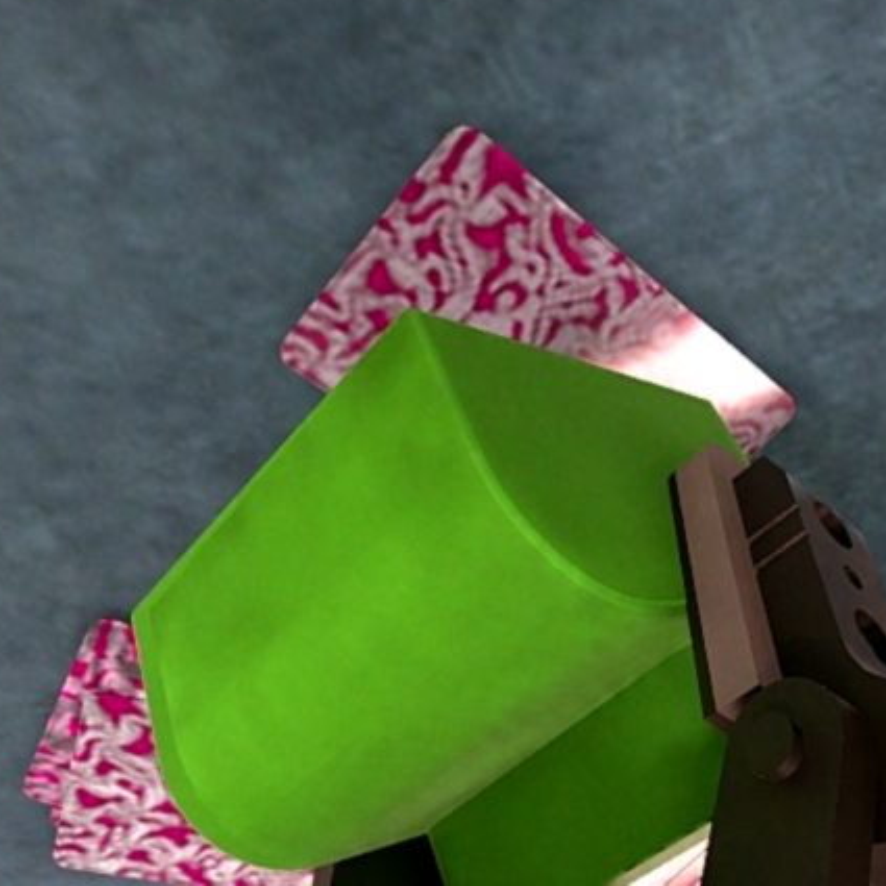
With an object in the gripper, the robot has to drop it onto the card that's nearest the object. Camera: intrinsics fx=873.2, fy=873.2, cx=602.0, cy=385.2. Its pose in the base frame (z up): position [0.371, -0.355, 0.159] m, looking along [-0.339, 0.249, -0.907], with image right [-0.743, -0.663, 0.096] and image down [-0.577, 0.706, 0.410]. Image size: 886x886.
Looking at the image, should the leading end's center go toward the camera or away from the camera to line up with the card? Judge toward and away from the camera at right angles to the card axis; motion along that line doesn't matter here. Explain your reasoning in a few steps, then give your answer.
Leading end at x=449, y=494, card at x=549, y=382
Gap along the axis ≈ 45.6 mm
Pushed straight on, it lands at x=464, y=370
Its miss has a component of 11.9 px toward the camera
Scale that way ≈ 4.73 px/mm
Offset = 11.9 / 4.73 = 2.5 mm
Answer: Away
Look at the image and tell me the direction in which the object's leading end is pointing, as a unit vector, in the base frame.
[0.59, -0.13, -0.79]
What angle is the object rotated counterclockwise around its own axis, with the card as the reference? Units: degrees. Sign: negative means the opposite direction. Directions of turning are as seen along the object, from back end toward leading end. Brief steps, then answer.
Across its leading end, its midline runs from x=330, y=606 to x=591, y=359
Matched to the card, that would run from x=324, y=606 to x=596, y=361
So it's rolled about 2° counterclockwise
Answer: 2
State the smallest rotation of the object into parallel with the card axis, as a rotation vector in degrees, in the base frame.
[8, 36, 0]
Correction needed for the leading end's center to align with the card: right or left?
Right
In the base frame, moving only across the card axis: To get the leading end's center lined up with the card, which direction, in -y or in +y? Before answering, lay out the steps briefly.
Move right ≈ 16.4 mm, along [-0.78, -0.63, 0.00]
Move away from the camera ≈ 2.5 mm, along [-0.63, 0.78, 0.00]
y: 16.4 × -0.63 + 2.5 × 0.78 = -8.4 mm
Answer: -y
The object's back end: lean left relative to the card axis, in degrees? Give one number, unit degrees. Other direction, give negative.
-22
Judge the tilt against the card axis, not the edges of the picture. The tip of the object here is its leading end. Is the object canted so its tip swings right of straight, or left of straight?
Left
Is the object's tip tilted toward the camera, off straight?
Yes.
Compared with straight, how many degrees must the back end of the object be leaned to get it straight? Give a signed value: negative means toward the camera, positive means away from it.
-31°
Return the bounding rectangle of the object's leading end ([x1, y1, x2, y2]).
[126, 301, 710, 613]
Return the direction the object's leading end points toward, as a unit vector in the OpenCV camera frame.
[-0.43, -0.76, 0.49]
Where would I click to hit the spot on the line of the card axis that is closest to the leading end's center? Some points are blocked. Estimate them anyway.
x=561, y=508
